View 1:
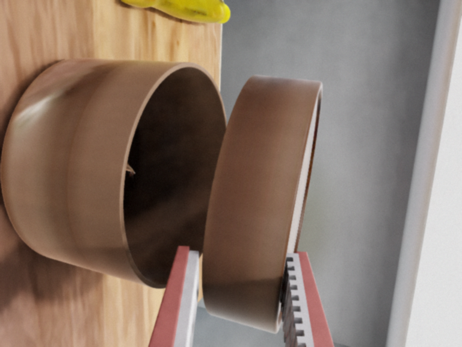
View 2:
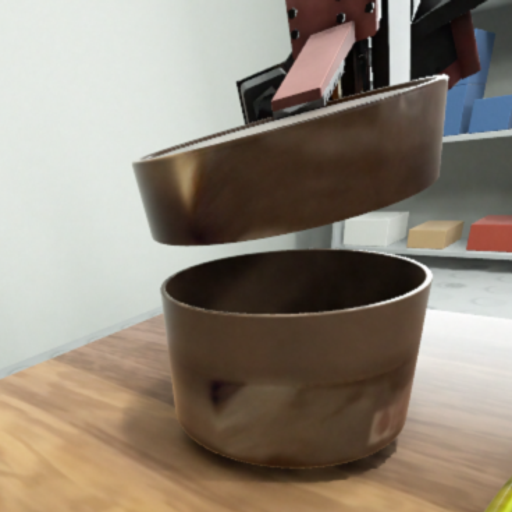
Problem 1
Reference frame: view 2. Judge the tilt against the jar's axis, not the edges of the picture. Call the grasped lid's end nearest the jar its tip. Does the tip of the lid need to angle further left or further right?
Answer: Further left
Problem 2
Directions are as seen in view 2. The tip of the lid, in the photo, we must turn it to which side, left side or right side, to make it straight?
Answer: left
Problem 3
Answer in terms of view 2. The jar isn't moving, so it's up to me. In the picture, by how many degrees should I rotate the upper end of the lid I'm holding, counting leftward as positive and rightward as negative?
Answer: -7°
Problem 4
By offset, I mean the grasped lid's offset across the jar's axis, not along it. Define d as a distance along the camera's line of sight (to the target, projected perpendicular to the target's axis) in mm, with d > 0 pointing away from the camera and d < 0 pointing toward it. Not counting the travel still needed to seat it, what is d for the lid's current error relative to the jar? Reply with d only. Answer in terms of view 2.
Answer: 3.3
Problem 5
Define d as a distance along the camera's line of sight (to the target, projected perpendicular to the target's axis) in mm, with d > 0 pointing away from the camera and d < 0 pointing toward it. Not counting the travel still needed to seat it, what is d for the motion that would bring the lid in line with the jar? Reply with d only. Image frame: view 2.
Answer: -3.3
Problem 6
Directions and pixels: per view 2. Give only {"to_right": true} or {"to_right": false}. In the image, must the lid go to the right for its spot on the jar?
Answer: {"to_right": true}
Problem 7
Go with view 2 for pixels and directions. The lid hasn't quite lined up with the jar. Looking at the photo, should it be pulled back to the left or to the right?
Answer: It should be pulled back to the right.
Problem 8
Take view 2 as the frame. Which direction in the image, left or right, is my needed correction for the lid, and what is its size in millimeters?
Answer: Right, 2.1 mm
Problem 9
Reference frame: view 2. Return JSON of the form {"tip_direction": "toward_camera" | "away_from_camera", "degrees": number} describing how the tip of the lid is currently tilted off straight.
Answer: {"tip_direction": "away_from_camera", "degrees": 4}
